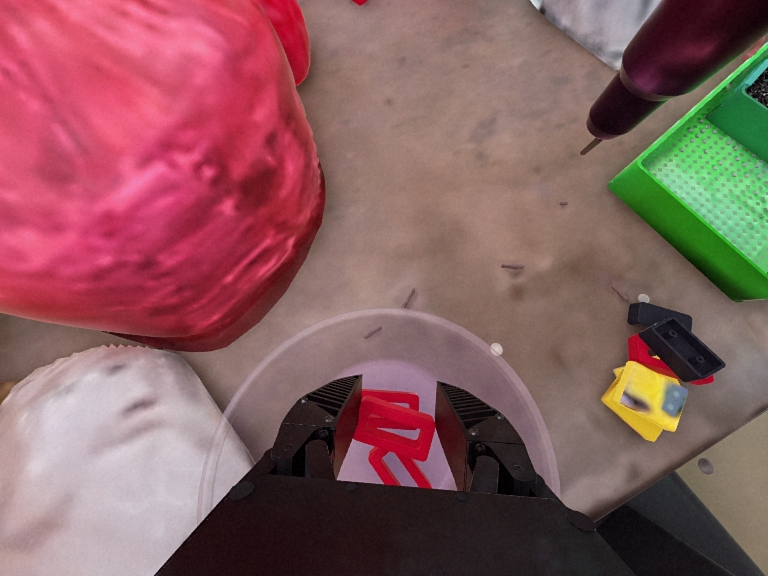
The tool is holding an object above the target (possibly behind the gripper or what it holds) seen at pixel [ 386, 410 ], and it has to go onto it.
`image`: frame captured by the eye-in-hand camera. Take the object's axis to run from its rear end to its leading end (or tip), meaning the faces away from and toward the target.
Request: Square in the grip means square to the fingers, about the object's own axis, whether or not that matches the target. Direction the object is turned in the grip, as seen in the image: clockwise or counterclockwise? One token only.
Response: clockwise
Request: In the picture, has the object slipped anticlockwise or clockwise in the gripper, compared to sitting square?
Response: clockwise
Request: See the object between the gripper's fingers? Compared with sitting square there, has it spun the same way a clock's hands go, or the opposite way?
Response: It has spun the same way as a clock's hands, by 12.5°.
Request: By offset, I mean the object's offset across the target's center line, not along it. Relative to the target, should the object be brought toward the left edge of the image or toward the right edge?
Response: It should be brought toward the left edge.
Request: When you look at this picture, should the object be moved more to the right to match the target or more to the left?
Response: left
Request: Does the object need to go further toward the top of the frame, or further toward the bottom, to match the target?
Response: Further toward the top
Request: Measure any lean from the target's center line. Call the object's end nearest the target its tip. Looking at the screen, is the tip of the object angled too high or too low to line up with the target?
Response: Too high
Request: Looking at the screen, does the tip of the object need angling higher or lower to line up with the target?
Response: Lower
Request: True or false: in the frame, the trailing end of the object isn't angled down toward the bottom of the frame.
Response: False
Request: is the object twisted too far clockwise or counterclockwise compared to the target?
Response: clockwise
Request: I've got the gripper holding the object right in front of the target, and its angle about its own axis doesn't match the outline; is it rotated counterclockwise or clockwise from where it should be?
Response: It's rotated 12.6° clockwise from where it should be.
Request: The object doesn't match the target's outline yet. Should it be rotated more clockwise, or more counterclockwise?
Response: It should be rotated more counterclockwise.
